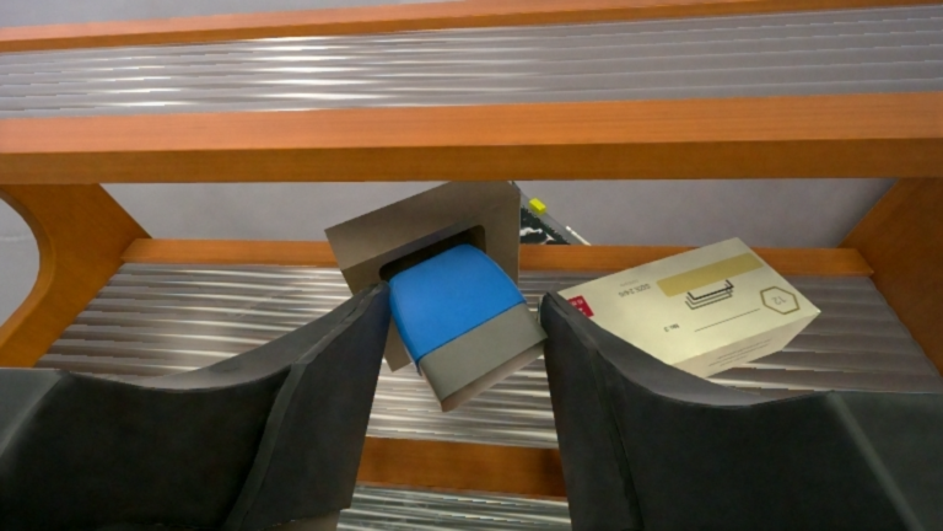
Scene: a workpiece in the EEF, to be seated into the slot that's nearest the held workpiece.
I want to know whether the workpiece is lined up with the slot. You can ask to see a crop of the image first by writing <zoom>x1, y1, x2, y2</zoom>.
<zoom>270, 170, 550, 450</zoom>
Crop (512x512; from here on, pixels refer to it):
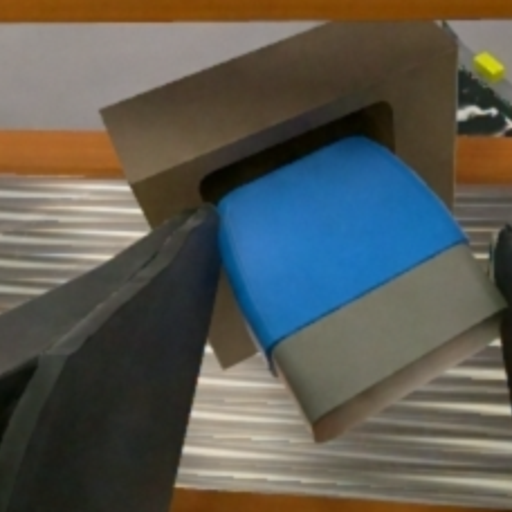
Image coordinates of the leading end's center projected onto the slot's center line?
(307,173)
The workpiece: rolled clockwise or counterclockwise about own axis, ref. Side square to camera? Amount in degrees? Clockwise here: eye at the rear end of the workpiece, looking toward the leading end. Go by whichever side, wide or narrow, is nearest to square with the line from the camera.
clockwise, 12.4°
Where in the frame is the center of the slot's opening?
(303,169)
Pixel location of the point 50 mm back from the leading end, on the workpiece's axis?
(411,371)
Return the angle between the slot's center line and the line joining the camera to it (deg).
49.4°
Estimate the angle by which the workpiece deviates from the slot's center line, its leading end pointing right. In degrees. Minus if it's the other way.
-0.3
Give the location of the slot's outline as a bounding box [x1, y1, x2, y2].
[193, 95, 396, 240]
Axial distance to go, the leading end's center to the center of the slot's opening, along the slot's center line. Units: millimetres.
1.8 mm
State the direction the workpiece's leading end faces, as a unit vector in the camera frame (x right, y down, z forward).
[-0.51, -0.72, 0.48]
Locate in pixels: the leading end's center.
(292,182)
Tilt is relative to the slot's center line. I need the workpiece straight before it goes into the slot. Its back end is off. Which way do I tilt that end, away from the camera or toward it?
Toward the camera.
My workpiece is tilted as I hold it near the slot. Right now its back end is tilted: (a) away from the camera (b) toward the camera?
a
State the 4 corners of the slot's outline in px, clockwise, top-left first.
(193,179), (391,95), (396,160), (218,240)
